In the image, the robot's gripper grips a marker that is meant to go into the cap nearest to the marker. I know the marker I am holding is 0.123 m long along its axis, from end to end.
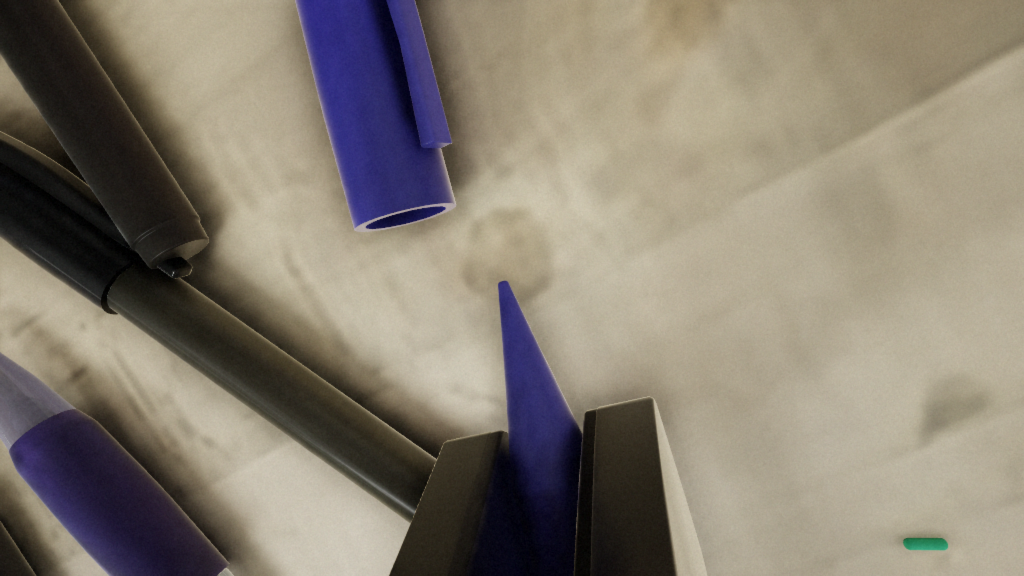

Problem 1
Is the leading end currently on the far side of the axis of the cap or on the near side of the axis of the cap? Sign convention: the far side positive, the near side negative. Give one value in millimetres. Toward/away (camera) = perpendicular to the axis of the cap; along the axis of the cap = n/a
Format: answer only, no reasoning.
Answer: -8.1
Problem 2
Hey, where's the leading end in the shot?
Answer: (502, 281)
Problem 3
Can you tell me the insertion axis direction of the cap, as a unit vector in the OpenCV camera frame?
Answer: [-0.26, -0.97, -0.02]
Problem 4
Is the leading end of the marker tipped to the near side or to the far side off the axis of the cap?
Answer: Far side
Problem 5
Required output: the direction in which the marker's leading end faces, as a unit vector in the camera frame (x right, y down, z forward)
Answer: [-0.26, -0.96, 0.08]
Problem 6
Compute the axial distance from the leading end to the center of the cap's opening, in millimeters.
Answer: 9.8 mm
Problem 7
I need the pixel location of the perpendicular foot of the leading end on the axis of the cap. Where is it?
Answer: (428, 300)
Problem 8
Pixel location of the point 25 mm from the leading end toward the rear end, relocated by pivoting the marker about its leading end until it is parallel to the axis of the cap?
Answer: (565, 517)
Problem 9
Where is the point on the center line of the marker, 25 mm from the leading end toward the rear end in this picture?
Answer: (568, 527)
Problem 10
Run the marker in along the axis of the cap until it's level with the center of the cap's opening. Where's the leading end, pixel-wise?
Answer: (477, 187)
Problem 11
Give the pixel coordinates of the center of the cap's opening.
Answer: (406, 217)
